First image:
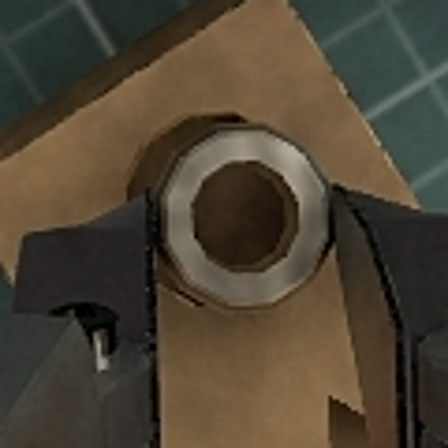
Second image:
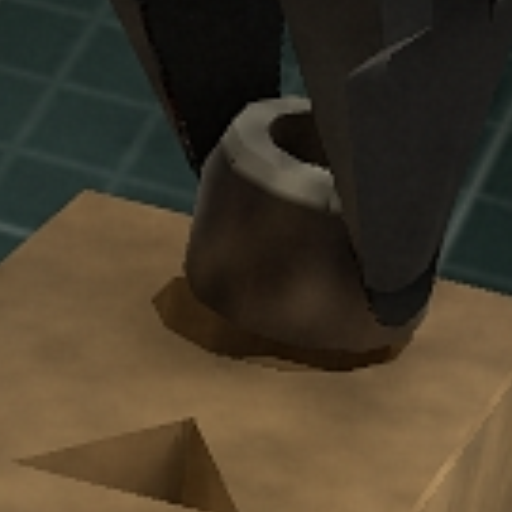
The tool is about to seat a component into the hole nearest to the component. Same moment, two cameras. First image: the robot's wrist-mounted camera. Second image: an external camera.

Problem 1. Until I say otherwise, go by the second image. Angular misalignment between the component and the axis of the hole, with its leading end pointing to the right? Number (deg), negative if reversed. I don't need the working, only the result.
-3

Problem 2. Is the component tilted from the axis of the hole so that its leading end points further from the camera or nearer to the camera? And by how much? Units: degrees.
further, 4°

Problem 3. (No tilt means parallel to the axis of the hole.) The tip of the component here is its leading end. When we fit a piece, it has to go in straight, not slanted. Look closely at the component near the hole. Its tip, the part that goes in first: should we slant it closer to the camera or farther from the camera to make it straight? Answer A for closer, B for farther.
A

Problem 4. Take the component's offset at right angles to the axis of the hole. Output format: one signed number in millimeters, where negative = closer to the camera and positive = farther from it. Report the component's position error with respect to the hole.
-3

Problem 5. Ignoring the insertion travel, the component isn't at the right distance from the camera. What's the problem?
It's too close to the camera.

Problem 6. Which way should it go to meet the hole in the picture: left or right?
Left

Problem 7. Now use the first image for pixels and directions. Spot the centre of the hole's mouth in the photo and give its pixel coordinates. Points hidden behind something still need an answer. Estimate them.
[212, 207]

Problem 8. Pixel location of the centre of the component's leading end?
[239, 216]

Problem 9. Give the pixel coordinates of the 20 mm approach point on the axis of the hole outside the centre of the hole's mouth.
[202, 205]

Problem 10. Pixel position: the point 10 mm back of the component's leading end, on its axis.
[244, 216]

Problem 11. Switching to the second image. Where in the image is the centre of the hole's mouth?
[282, 318]

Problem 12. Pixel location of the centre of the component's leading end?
[305, 292]

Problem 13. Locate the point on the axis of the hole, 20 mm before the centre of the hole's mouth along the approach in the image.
[319, 80]

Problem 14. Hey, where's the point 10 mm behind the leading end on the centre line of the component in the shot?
[330, 177]

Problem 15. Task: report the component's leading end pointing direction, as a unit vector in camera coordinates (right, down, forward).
[-0.27, 0.87, 0.42]

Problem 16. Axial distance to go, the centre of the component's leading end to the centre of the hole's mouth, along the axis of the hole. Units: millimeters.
4 mm

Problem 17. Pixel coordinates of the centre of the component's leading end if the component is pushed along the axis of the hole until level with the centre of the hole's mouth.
[298, 335]

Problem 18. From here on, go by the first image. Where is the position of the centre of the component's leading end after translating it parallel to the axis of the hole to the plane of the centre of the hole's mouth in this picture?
[240, 216]

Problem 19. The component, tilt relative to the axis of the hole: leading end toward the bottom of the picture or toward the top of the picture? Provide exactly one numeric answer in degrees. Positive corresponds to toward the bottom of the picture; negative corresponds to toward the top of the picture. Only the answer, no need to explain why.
-1
